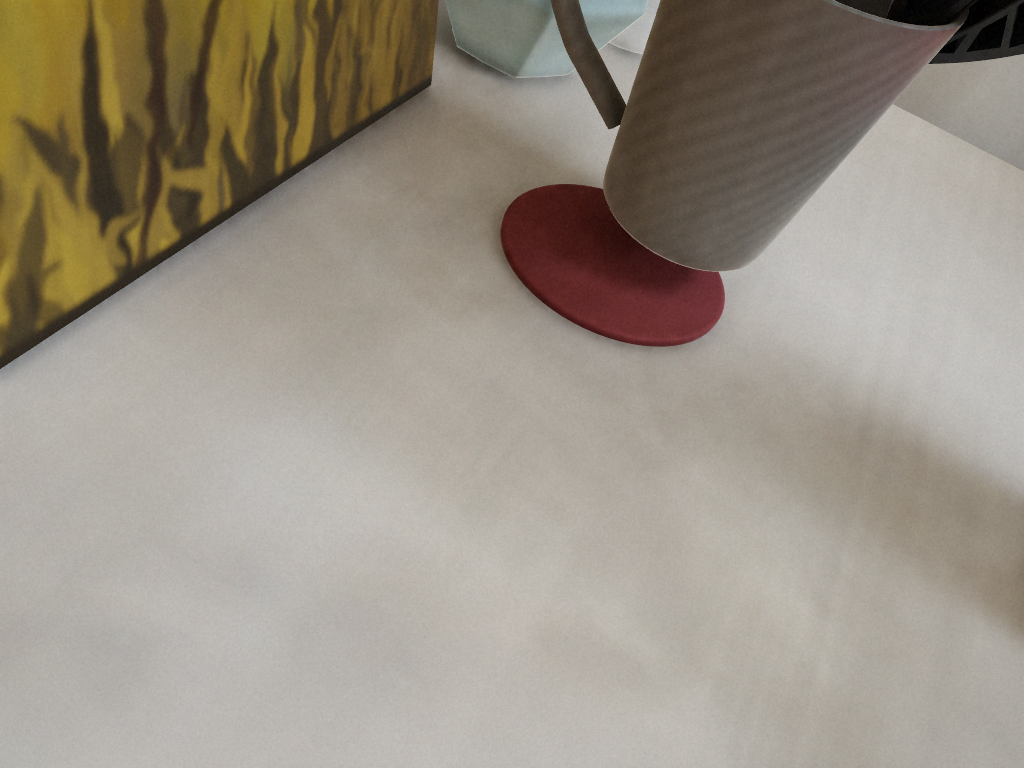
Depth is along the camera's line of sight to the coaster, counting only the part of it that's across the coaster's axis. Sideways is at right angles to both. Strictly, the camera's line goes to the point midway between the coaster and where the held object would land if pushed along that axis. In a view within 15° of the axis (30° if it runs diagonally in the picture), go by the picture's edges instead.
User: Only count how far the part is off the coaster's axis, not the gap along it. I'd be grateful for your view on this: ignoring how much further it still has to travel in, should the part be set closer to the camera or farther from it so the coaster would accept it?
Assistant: closer
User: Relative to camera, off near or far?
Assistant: Far
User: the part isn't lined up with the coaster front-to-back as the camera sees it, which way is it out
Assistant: back, away from the camera
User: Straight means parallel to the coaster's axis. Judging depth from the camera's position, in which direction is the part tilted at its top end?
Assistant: Toward the camera's position
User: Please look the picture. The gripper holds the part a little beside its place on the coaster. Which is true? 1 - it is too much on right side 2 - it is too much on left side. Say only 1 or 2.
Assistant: 1
